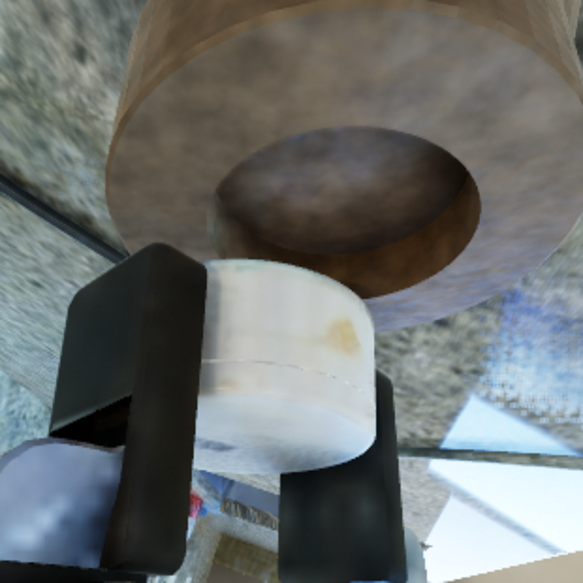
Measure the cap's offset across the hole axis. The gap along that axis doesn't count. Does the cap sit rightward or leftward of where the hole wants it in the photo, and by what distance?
Leftward, 14.8 mm
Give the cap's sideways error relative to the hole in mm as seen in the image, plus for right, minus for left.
-14.8 mm
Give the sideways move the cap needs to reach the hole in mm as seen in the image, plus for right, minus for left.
+14.8 mm
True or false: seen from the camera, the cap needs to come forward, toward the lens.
True
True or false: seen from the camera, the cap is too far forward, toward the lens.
False
